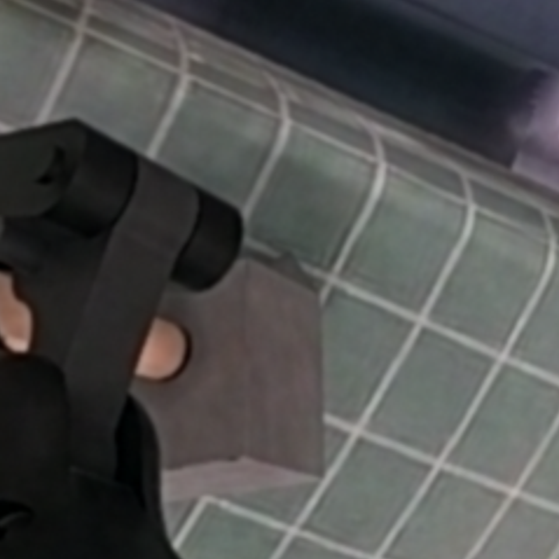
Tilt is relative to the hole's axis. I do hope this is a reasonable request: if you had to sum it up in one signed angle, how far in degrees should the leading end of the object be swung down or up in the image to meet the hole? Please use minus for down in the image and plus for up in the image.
-3°

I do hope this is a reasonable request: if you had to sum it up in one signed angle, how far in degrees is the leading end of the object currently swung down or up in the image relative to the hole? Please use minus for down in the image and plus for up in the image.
+3°

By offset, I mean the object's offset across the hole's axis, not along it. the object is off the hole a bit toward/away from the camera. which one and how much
toward, 1.8 mm

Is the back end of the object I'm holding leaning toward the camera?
Yes.

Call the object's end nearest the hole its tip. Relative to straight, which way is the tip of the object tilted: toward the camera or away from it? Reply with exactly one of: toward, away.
away
